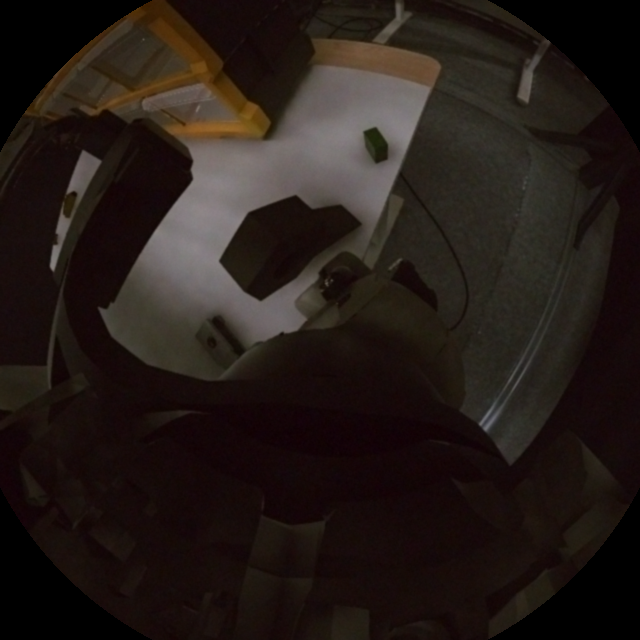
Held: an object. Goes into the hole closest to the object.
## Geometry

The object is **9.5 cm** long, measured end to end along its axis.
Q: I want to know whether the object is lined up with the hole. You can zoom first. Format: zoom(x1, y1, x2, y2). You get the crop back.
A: zoom(240, 230, 340, 330)
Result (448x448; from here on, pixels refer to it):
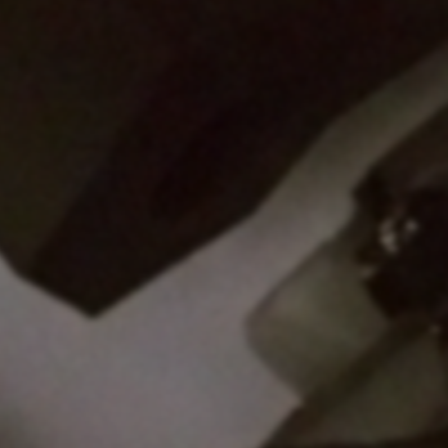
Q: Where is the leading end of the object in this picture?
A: (302, 263)
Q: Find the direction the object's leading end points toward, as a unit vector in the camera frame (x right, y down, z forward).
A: [-0.68, -0.72, -0.14]
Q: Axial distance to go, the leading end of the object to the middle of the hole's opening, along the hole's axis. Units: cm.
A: 2.12 cm
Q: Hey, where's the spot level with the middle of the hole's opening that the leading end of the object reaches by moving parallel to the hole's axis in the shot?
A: (206, 161)
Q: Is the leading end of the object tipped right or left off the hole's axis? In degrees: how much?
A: 0°
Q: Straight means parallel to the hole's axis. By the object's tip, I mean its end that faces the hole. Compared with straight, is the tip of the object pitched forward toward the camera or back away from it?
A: The tip is pitched forward toward the camera.
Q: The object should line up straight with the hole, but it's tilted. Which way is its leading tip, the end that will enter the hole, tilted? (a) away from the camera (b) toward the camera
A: b
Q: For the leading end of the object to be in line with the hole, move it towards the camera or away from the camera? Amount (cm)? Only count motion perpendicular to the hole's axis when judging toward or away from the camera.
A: 0.27 cm away
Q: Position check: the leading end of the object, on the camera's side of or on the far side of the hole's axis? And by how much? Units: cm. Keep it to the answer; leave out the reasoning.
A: 0.27 cm to the camera's side
